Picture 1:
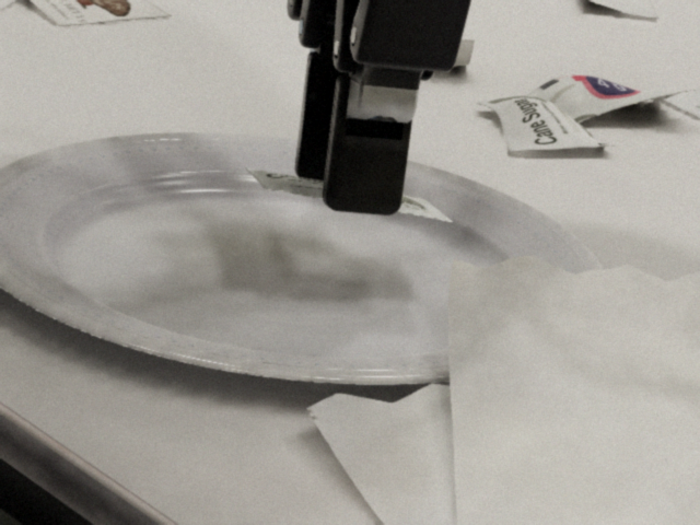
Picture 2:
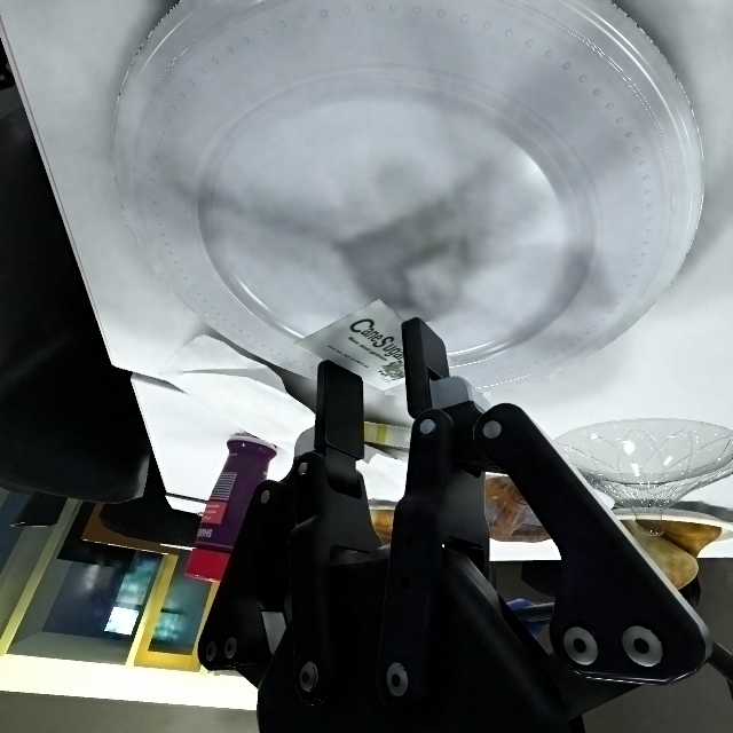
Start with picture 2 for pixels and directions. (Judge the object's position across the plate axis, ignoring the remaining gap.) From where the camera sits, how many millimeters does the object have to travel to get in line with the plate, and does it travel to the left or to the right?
1.8 mm, to the left
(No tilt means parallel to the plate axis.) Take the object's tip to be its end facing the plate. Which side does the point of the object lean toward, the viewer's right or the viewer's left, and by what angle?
The viewer's left, 13.0°
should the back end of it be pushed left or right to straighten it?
left
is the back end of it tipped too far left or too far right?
right
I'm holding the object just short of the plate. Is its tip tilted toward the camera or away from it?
Away from the camera.
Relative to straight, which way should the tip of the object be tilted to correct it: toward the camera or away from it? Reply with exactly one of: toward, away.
toward
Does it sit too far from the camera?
Yes.
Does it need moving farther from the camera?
No.
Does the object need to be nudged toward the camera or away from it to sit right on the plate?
Toward it
